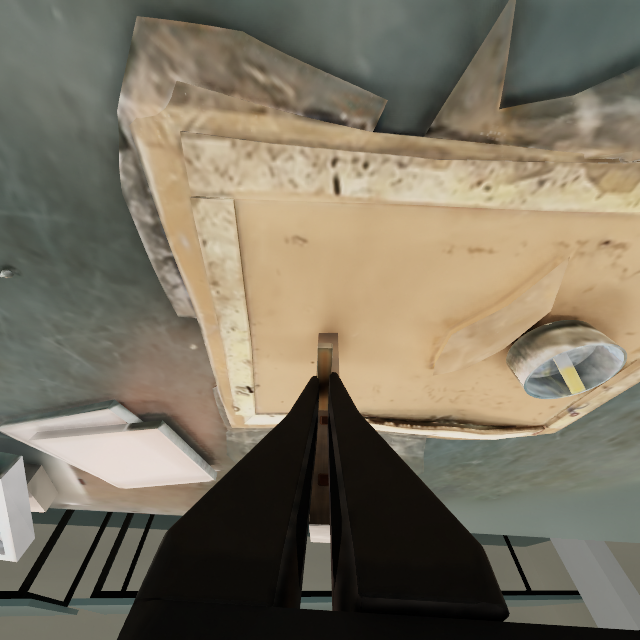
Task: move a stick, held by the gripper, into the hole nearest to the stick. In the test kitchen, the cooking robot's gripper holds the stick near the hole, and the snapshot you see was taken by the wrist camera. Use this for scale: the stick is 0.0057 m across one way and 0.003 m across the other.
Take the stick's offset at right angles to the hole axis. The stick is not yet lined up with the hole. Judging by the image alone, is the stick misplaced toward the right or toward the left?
Toward the left
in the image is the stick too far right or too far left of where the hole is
too far left
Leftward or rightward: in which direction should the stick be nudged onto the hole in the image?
Rightward
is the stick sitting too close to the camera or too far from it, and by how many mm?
too far from the camera, 4.7 mm
